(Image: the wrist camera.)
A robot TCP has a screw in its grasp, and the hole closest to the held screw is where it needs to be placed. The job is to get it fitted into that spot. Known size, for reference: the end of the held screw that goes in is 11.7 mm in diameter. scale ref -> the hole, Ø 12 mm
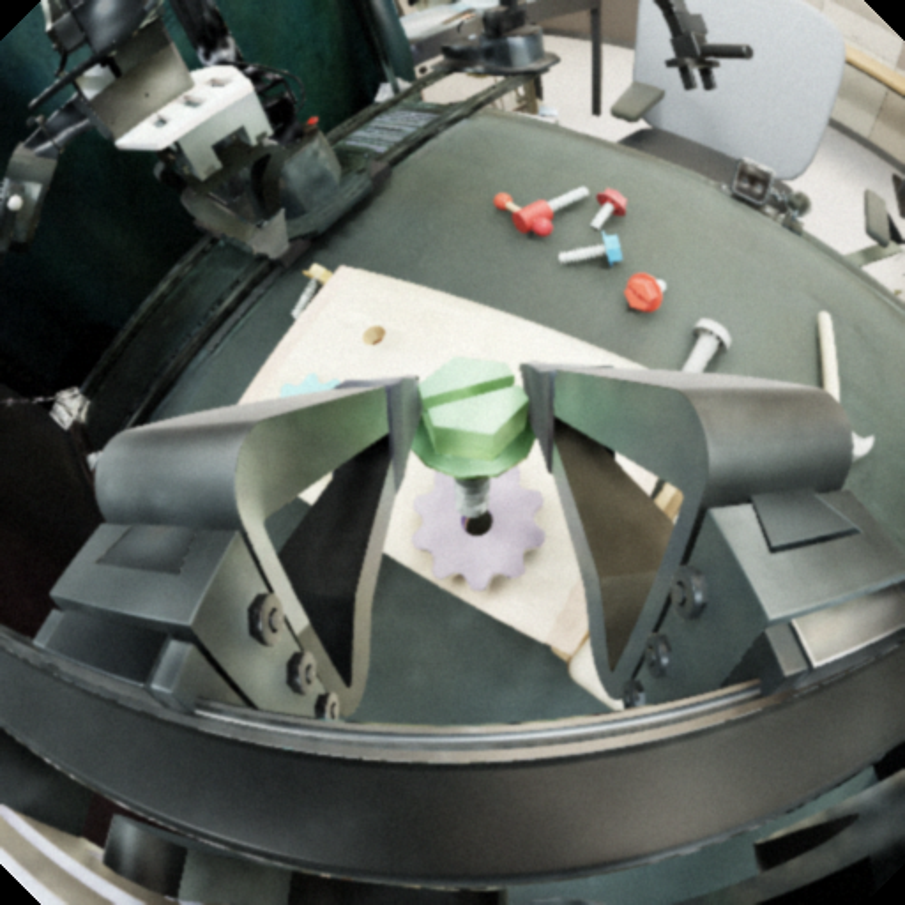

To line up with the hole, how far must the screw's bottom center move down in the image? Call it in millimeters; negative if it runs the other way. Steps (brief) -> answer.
Bottom at (470, 505), hole at (476, 520)
Gap along the axis ≈ 12.0 mm
Pushed straight in, it lands at (475, 512)
Its miss has a component of 8.4 px up in the image
Scale that way ≈ 2.57 px/mm
Offset = 8.4 / 2.57 = 3.3 mm
=> 3.3
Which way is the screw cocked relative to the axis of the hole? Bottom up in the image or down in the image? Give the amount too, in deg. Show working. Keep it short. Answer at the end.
Bottom at (470, 505)
50 mm back along its center line: (470, 412)
If it were straight, that would be at (440, 459)
The difference has a component of 48.5 px up in the image
At about 3.71 px/mm, that's 48.5 / 3.71 = 13.1 mm
Its top leans asin(13.1 / 50) = 15° that way, so its bottom points down in the image
=> down, 15°
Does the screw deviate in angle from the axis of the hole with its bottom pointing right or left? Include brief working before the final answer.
Bottom at (470, 505)
50 mm back along its center line: (470, 412)
If it were straight, that would be at (440, 459)
The difference has a component of 28.3 px right
At about 3.96 px/mm, that's 28.3 / 3.96 = 7.1 mm
Its top leans asin(7.1 / 50) = 8° that way, so its bottom points left
=> left
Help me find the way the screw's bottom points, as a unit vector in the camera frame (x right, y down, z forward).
[0.04, 0.58, 0.82]
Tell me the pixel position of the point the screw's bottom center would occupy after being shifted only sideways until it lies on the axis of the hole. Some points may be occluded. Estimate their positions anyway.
(472, 514)
